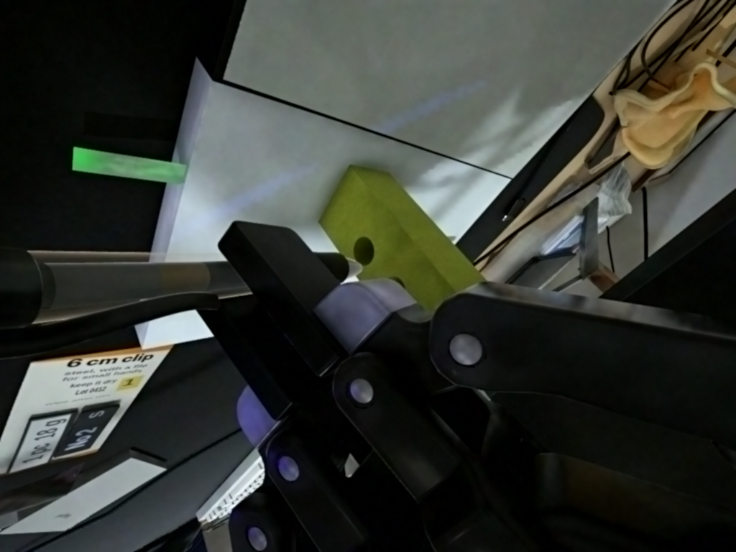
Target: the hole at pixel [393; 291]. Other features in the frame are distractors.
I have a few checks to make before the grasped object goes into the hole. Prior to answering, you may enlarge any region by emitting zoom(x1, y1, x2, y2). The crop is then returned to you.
zoom(270, 200, 430, 360)
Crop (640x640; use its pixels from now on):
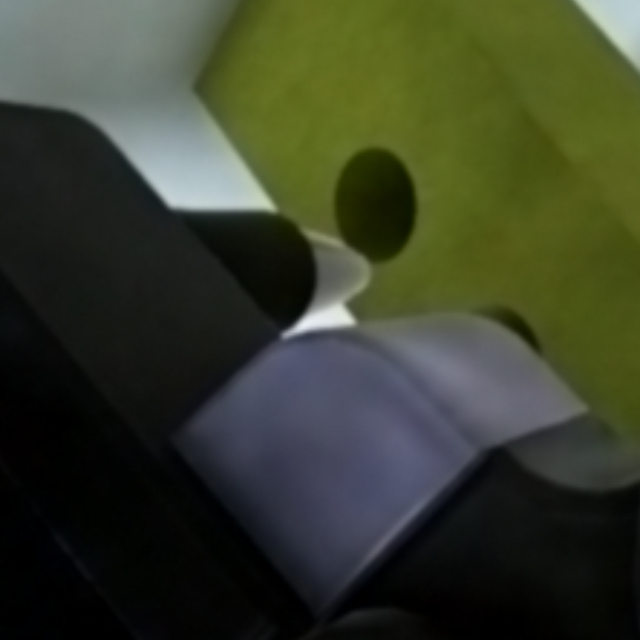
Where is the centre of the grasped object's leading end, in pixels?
[353, 272]
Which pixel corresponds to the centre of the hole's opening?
[493, 366]
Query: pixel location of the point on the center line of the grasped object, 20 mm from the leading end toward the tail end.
[247, 277]
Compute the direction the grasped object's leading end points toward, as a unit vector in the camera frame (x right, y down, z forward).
[0.42, -0.04, 0.91]
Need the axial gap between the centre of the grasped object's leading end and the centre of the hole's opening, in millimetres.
14.2 mm
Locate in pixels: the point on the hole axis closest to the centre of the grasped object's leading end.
[397, 381]
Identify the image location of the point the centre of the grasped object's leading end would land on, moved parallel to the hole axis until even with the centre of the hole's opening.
[450, 264]
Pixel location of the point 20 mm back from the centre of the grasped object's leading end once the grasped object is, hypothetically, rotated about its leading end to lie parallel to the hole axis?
[189, 285]
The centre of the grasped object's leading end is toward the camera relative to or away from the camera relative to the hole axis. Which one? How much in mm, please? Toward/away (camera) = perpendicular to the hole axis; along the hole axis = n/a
away, 4.1 mm
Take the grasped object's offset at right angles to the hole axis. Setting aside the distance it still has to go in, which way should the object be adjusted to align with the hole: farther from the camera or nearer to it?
Nearer
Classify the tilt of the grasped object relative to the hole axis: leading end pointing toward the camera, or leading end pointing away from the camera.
away
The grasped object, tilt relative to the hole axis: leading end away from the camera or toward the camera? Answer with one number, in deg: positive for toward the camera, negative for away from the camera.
-19
